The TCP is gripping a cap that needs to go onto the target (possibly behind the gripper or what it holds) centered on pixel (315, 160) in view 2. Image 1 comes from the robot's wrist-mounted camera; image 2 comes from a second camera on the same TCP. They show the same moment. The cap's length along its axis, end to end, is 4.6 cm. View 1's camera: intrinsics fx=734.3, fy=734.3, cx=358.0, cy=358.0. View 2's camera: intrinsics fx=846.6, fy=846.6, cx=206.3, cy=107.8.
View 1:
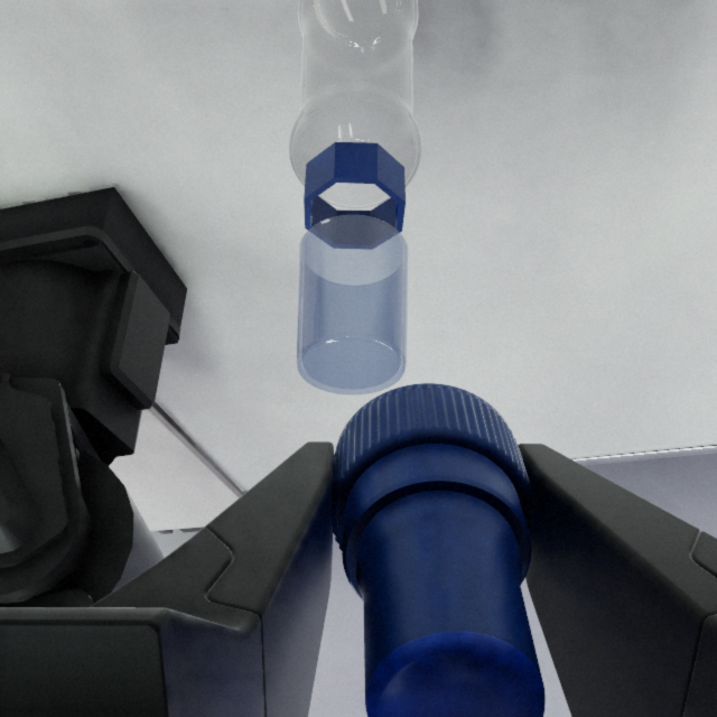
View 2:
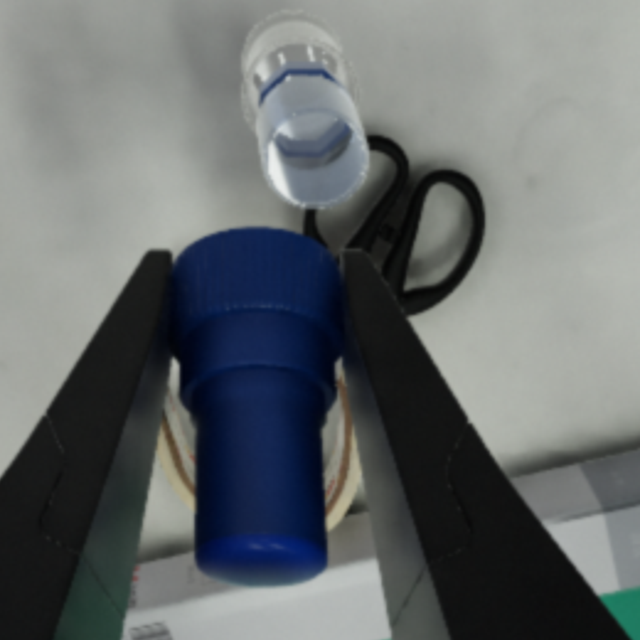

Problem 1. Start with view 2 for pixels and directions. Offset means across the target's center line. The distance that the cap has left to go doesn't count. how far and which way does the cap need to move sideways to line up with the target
12.8 mm right
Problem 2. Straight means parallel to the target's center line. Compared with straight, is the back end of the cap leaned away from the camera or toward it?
Away from the camera
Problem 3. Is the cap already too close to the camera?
No
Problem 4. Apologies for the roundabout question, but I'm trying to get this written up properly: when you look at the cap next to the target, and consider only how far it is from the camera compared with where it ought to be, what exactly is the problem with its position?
It's too far from the camera
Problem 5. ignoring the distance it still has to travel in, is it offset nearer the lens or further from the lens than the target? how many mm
further from the lens, 11.2 mm
